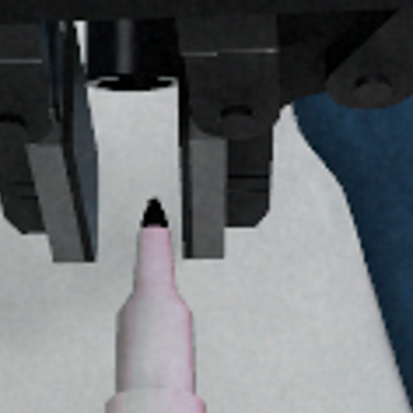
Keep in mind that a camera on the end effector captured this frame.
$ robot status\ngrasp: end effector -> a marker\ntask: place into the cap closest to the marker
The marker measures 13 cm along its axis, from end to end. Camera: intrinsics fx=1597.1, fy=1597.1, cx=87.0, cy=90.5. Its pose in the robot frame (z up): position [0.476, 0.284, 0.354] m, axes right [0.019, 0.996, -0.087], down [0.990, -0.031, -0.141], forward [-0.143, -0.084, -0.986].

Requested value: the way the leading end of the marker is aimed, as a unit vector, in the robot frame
[-0.91, 0.00, -0.42]

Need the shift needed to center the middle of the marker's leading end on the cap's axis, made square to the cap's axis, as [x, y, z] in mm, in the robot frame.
[0.1, -2.8, -2.6]

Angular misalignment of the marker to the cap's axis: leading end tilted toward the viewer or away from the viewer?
Away

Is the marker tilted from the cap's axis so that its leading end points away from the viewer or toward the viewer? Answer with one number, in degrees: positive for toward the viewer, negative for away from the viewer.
-23

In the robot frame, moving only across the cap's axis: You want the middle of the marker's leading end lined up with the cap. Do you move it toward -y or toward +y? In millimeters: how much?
-y, 2.8 mm

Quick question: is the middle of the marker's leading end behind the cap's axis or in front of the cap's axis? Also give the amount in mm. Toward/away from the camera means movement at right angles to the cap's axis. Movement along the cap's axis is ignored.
Can't tell exactly from this view: probably between 11.0 mm in front and 4.0 mm behind. A closer look or another angle would help.

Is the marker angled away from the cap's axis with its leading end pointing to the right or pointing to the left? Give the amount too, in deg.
Right, 1°

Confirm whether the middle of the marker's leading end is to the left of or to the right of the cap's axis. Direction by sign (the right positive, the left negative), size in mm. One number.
2.7

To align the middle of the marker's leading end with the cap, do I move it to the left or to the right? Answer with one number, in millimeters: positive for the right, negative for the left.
-2.7

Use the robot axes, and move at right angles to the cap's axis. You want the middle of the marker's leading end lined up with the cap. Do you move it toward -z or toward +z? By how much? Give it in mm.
Unclear from this view: somewhere between 12.0 mm -z and 2.0 mm +z. A closer look or another angle would help.

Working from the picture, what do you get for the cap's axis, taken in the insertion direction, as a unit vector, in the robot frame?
[-1.00, 0.00, -0.02]
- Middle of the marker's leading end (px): [154, 200]
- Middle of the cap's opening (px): [134, 84]
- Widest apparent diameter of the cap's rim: 77 px
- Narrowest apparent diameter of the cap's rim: 13 px
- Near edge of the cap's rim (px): [134, 77]
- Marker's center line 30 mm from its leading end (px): [155, 379]
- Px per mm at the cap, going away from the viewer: 1.0
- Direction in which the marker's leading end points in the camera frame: [0.02, -0.84, 0.54]
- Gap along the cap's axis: 19.0 mm
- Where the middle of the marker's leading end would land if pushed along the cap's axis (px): [151, 80]
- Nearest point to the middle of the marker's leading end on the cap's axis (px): [137, 202]
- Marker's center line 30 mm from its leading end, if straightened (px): [159, 394]
